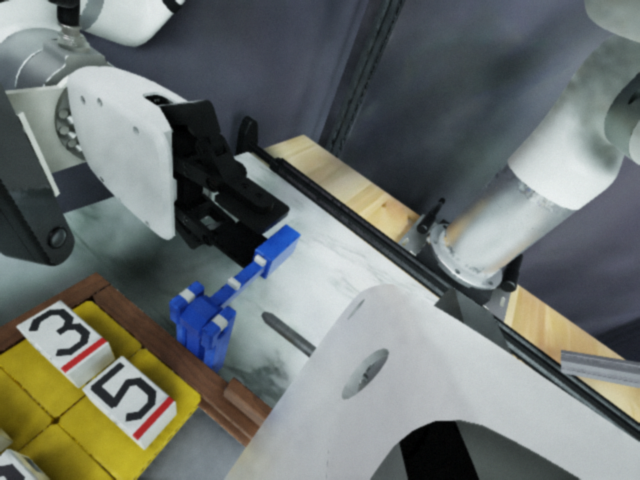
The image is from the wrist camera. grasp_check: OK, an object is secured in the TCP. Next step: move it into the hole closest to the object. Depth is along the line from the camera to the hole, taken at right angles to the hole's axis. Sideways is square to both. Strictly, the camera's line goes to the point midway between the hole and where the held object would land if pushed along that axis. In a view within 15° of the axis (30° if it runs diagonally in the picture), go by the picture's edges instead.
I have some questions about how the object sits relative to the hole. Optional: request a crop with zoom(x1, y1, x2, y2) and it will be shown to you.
zoom(190, 230, 340, 380)
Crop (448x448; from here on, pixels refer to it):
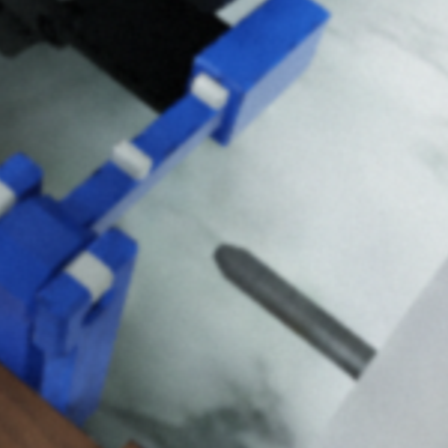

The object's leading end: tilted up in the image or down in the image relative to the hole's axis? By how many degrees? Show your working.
Leading end at (217, 249)
30 mm back along its center line: (354, 356)
If it were straight, that would be at (353, 356)
The difference has a component of 0.5 px up in the image
At about 6.15 px/mm, that's 0.5 / 6.15 = 0.1 mm
Its back end leans asin(0.1 / 30) = 0° that way
Answer: 0°

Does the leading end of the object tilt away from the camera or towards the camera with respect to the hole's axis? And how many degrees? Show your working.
If it were straight, the object would be seen about 80° from end-on
It's seen about 80° from end-on
Its back end leans 80 - 80 = 0°
Answer: 0°
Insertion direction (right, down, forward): [-0.81, -0.57, 0.16]
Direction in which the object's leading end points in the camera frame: [-0.81, -0.57, 0.16]
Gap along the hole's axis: 12.2 mm
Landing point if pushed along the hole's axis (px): (163, 207)
